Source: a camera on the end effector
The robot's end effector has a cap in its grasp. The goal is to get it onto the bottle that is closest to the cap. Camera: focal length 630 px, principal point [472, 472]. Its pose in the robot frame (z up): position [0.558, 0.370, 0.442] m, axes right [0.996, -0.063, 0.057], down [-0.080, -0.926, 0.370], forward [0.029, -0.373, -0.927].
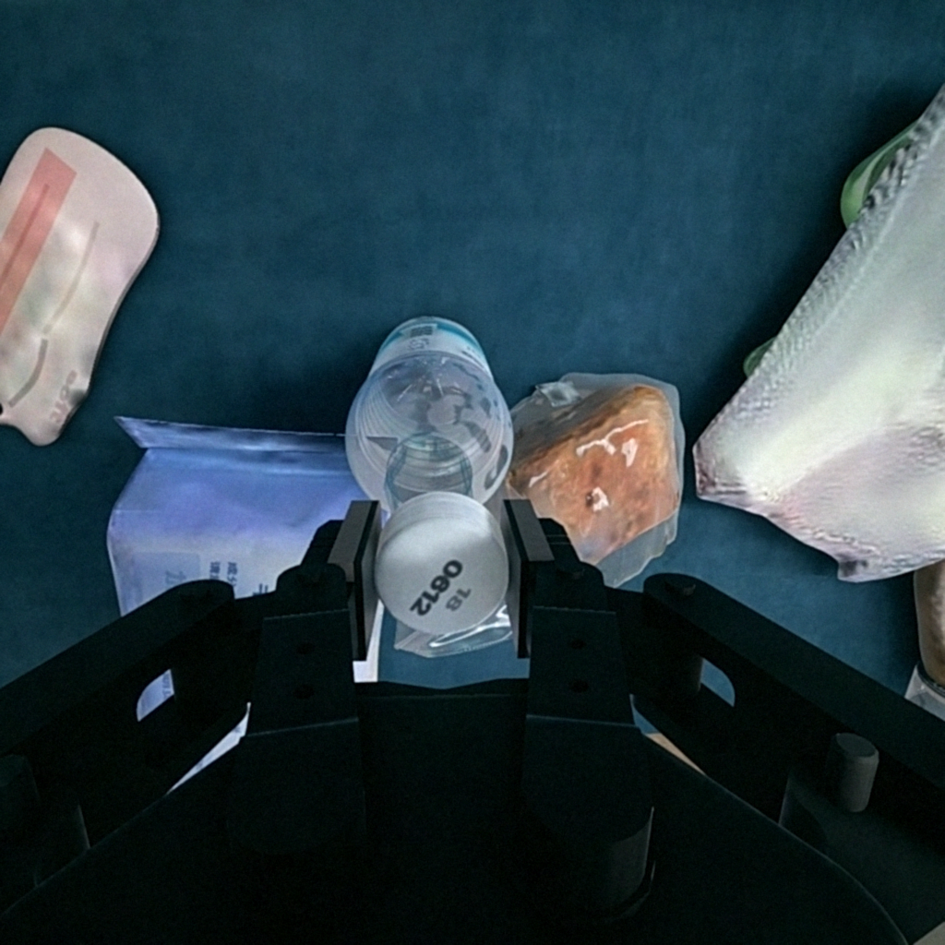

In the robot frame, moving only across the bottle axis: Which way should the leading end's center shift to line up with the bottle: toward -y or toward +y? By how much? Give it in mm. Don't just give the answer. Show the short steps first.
Move to the right ≈ -3.3 mm, along [1.00, -0.08, 0.00]
Move further from the camera ≈ -4.0 mm, along [-0.08, -1.00, 0.00]
y: -3.3 × -0.08 + -4.0 × -1.0 = 4.3 mm
Answer: +y, 4.3 mm

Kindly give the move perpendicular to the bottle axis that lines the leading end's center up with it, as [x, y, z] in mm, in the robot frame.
[-2.9, 4.2, 0.0]

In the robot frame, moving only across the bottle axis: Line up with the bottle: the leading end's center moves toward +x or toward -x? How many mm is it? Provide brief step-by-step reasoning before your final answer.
Move to the right ≈ -3.3 mm, along [1.00, -0.08, 0.00]
Move further from the camera ≈ -4.0 mm, along [-0.08, -1.00, 0.00]
x: -3.3 × 1.0 + -4.0 × -0.08 = -3.0 mm
Answer: -x, 3.0 mm

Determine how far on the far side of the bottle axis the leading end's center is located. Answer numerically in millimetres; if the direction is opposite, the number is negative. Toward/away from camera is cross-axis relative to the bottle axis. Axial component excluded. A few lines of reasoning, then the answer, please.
Leading end at [441, 546], bottle at [428, 493]
Gap along the axis ≈ 23.4 mm
Pushed straight on, it lands at [440, 506]
Its miss has a component of 13.0 px further from the camera
Scale that way ≈ 3.26 px/mm
Offset = 13.0 / 3.26 = 4.0 mm
Answer: 4.0
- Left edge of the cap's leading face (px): [379, 547]
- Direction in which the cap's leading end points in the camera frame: [-0.05, -0.36, 0.93]
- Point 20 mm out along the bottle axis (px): [428, 526]
